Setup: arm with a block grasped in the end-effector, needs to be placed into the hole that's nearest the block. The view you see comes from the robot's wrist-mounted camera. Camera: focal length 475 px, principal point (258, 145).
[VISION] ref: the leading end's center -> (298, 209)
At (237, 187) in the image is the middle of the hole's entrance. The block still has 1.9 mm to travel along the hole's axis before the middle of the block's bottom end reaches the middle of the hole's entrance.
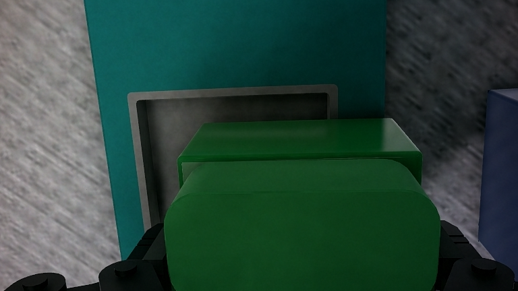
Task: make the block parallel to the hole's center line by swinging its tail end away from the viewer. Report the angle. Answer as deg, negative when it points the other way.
0
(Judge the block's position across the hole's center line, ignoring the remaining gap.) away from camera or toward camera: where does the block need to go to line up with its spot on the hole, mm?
toward camera, 5 mm
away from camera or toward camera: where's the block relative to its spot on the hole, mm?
away from camera, 5 mm
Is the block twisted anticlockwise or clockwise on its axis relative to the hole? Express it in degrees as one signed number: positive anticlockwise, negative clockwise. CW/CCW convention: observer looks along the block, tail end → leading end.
-1
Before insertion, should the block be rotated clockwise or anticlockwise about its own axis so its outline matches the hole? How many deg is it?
anticlockwise, 1°
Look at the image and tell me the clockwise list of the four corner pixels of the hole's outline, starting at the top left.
(135, 99), (329, 92), (331, 268), (156, 270)
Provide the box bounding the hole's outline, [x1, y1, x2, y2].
[135, 92, 331, 270]
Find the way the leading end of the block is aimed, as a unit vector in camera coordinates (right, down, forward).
[0.07, -0.28, 0.96]
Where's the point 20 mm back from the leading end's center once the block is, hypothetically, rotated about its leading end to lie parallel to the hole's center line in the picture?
(299, 235)
